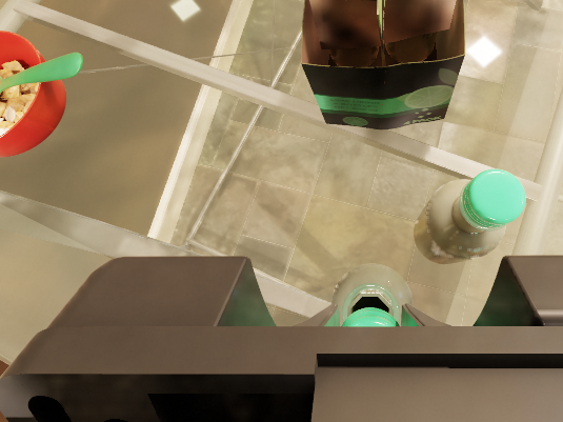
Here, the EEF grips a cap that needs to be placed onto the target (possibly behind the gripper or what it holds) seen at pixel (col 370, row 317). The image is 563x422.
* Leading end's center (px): (370,342)
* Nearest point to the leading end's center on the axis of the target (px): (369,319)
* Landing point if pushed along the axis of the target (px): (371,338)
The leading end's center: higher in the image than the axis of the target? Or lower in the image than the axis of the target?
Lower
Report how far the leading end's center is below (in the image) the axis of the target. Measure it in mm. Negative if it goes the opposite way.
+8
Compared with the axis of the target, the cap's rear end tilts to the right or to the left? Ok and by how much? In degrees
Unclear from this view: somewhere between 9.0° left and 36.0° right. I'd look again from closer, or from another side.
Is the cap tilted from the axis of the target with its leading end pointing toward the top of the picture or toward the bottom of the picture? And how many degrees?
Hard to tell from this view: probably between 36.0° up and 8.0° down. I'd look again from closer, or from another side.
